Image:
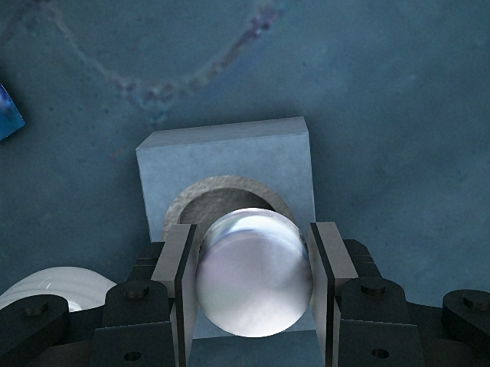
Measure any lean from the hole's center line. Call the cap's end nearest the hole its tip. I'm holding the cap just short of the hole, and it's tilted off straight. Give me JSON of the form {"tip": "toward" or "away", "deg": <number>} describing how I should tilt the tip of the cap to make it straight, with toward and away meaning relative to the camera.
{"tip": "away", "deg": 2}

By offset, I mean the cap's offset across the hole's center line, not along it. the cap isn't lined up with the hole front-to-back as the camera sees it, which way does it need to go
back, away from the camera

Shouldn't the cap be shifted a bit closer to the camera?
No

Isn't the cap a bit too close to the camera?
Yes

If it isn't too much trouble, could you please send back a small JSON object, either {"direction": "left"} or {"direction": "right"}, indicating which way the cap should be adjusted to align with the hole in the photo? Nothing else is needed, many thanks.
{"direction": "left"}

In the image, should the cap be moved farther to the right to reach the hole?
No

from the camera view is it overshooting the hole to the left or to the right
to the right
